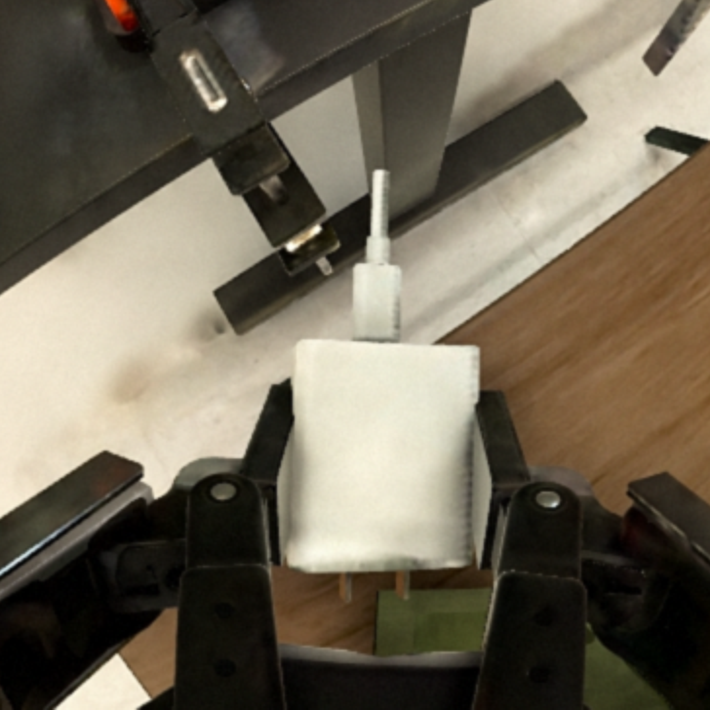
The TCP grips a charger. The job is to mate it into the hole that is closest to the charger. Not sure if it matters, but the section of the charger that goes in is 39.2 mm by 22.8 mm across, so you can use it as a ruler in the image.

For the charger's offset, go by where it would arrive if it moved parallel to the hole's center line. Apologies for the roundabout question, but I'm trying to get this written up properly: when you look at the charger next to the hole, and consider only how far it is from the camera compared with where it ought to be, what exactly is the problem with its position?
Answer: It's too close to the camera
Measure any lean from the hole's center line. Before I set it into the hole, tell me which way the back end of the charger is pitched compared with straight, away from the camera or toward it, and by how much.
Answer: Away from the camera by 4°
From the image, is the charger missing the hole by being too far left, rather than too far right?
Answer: Yes
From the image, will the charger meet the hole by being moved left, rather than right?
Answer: No
